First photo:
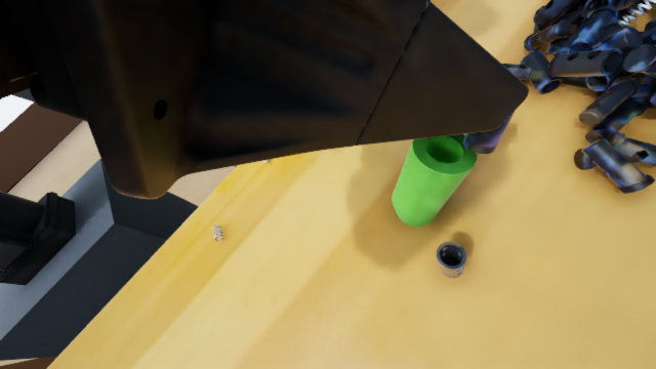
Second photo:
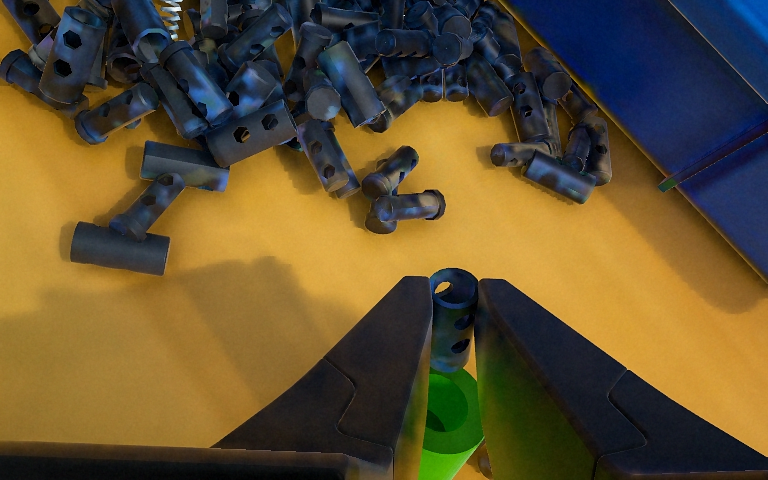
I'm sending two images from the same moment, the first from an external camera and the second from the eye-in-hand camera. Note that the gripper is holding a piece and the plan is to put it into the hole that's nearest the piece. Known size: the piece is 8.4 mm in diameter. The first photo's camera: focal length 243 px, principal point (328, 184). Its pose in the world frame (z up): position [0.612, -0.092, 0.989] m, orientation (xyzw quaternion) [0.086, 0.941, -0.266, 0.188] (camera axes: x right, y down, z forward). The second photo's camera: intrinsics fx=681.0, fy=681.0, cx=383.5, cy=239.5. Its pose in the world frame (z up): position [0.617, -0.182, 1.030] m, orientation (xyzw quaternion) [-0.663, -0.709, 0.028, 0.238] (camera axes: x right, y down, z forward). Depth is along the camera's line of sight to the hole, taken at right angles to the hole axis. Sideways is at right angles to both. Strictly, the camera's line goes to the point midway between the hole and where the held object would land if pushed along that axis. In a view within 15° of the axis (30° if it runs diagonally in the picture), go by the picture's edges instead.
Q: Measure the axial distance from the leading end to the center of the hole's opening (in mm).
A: 2.5 mm

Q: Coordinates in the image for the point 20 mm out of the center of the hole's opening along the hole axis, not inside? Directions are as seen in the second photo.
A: (481, 333)

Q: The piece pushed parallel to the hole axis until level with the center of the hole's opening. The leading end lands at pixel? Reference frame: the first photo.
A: (474, 152)

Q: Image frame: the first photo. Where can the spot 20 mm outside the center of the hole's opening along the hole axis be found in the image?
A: (475, 93)

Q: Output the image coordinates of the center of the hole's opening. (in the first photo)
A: (444, 148)

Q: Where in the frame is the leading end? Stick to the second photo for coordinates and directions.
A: (445, 353)

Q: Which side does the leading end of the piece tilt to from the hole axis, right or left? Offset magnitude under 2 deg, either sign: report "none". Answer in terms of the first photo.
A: Right

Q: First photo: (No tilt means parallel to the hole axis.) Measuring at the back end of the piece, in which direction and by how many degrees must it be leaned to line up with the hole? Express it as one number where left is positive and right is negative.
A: -9.4°

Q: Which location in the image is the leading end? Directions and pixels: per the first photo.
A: (478, 146)

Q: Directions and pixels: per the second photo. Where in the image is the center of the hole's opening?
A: (437, 402)

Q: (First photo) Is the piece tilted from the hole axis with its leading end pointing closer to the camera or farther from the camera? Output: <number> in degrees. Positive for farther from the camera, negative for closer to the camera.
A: -12.5

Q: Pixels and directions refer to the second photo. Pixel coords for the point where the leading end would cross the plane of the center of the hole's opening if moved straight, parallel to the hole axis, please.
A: (441, 361)

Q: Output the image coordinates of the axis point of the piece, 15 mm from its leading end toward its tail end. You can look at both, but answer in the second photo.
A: (452, 299)

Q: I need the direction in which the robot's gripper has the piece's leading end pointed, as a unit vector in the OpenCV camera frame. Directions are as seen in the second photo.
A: [-0.01, 0.70, 0.72]

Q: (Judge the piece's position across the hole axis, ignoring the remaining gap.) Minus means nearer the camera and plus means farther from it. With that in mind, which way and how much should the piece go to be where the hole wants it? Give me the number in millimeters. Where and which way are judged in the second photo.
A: -8.0 mm

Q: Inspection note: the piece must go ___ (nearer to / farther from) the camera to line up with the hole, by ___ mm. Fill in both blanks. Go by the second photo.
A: Nearer to, 8.0 mm
